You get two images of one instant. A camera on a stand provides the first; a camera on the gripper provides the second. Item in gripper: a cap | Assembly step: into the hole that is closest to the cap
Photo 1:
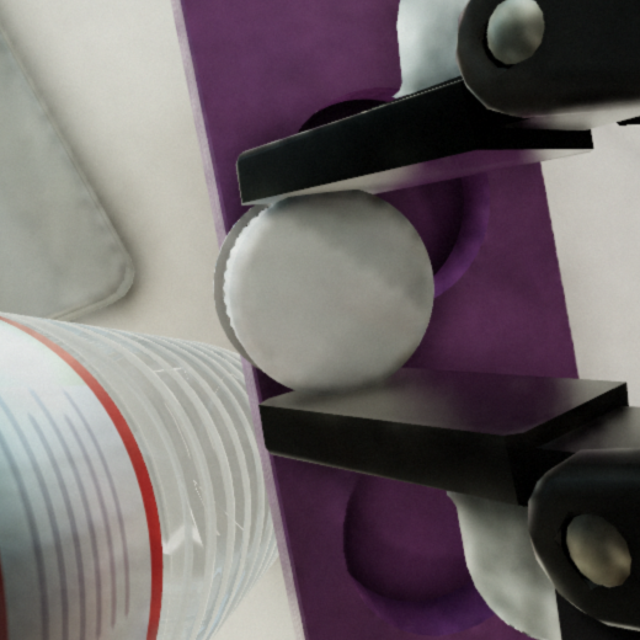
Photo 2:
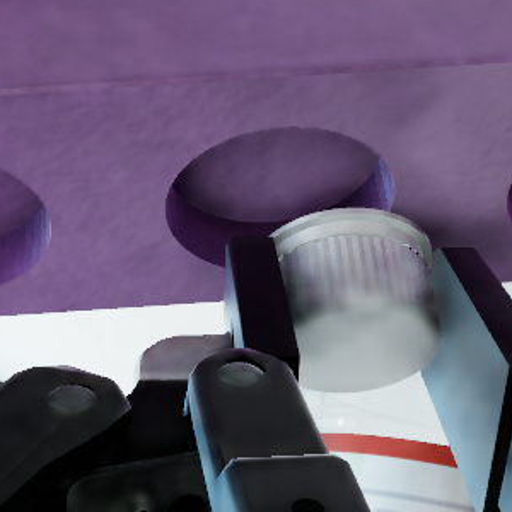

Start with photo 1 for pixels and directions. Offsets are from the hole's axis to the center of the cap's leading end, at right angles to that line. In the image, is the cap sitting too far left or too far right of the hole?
Left
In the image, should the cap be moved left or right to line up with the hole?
Right
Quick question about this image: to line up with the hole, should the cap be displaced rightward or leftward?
It should be displaced rightward.
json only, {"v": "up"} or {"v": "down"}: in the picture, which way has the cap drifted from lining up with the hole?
{"v": "down"}
